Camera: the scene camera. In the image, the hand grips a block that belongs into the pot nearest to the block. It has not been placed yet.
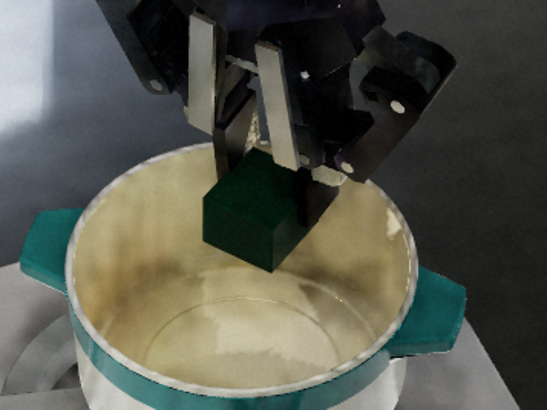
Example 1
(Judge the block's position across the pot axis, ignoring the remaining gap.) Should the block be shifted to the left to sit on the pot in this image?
Yes

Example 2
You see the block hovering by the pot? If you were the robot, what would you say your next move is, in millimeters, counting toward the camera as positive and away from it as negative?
+12.5 mm

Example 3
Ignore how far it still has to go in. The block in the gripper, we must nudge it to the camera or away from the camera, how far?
To the camera, 12.5 mm.
